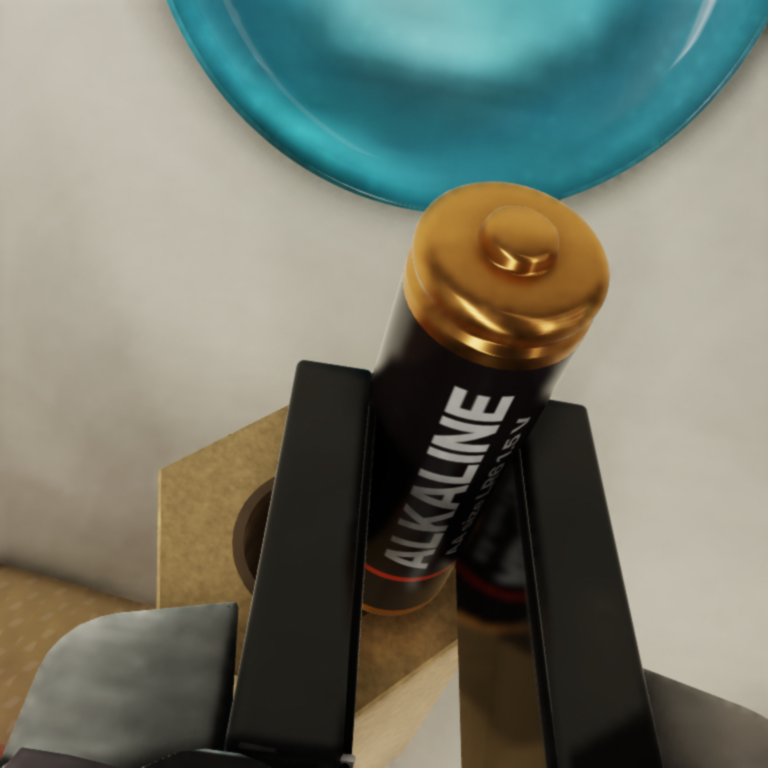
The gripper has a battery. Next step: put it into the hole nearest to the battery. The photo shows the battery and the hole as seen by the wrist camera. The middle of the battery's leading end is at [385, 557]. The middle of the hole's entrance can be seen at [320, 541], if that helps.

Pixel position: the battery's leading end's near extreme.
[368, 616]
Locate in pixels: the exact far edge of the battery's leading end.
[400, 503]
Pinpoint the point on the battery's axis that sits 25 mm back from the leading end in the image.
[436, 434]
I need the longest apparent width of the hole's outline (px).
152
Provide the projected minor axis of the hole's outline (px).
138
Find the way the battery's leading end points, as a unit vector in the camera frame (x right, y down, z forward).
[-0.18, 0.59, 0.79]
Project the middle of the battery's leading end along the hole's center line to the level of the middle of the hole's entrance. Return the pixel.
[382, 564]
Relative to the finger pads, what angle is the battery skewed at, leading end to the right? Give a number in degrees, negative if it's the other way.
-2
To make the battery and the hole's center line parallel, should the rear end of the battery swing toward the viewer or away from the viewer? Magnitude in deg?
0°
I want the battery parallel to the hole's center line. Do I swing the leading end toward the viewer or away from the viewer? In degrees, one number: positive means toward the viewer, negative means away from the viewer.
0
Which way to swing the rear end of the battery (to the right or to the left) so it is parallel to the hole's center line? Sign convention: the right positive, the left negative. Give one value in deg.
-1
